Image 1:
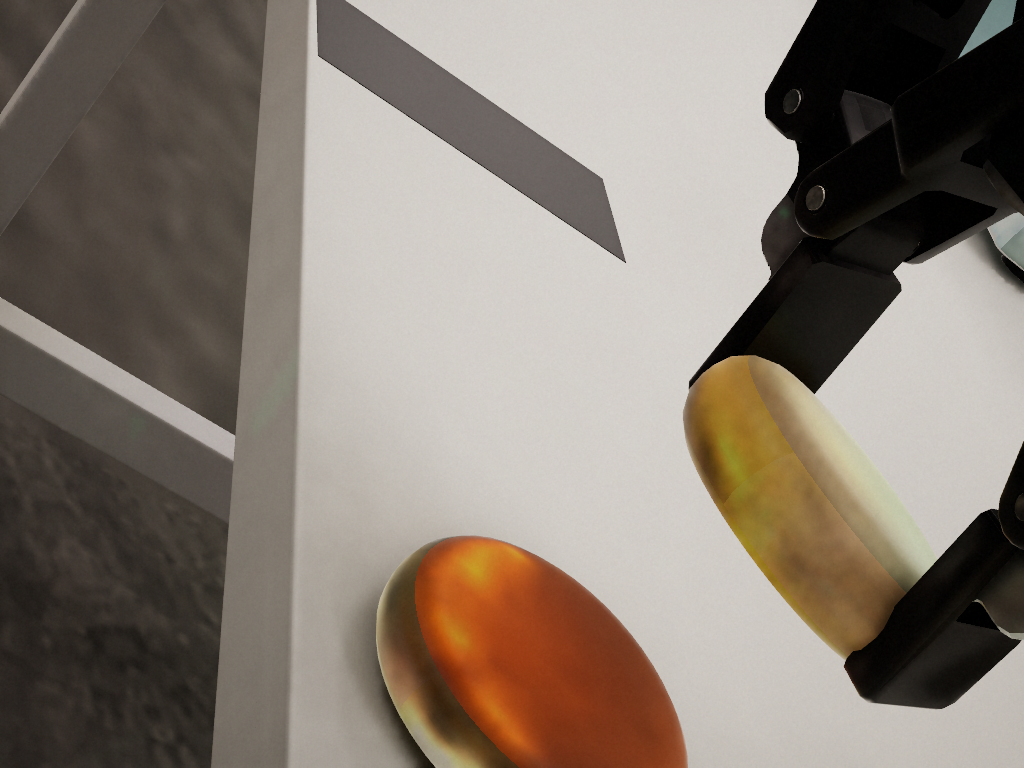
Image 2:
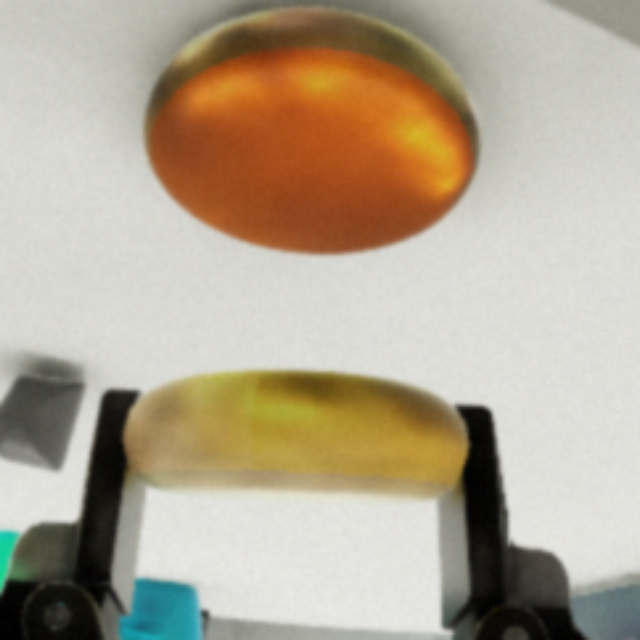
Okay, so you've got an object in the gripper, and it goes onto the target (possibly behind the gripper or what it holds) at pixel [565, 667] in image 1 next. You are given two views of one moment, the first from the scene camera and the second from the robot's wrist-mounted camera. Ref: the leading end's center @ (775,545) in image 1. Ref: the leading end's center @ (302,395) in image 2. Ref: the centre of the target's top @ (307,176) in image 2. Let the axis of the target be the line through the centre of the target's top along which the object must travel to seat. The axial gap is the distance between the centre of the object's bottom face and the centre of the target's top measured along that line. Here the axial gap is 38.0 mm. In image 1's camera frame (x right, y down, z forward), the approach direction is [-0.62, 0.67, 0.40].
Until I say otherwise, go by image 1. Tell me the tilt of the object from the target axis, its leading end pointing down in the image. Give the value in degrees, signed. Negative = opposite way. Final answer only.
-7
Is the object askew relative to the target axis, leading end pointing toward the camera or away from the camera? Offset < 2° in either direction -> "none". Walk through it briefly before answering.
If it were straight, the object would be seen about 69° from end-on
It's seen about 79° from end-on
Its back end leans 79 - 69 = 10° away from the camera, so its leading end points toward the camera
Final answer: toward
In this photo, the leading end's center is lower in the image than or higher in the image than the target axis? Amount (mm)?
lower, 9.6 mm
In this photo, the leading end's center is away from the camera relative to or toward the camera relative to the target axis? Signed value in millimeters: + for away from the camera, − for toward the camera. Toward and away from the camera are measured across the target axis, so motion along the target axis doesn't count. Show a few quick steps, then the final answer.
Image 1: leading end at (775,545), target at (565,667)
Image 2: leading end at (302,395), target at (307,176)
Let g be the gap along the axis, d the offset away from image 1's camera, and s the offset downward in image 1
s ≈ 9.6 mm
In image 1 it looks 40.0 mm out along the axis: 0.88 g + 0.48 d - 0.01 s = 40.0
In image 2 it looks 0.2 mm across the axis (right is positive): 0.58 d - 0.82 s = 0.2
Solving: g = 38.0 mm, d = 13.9 mm
Final answer: 13.9
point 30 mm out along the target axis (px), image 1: (680,556)
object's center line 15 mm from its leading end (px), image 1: (845,493)
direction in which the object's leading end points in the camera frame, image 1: [-0.76, 0.60, 0.25]
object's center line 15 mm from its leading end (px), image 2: (298,476)
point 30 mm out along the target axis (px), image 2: (304,313)
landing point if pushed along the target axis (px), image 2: (307,228)
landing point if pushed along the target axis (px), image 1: (630,681)
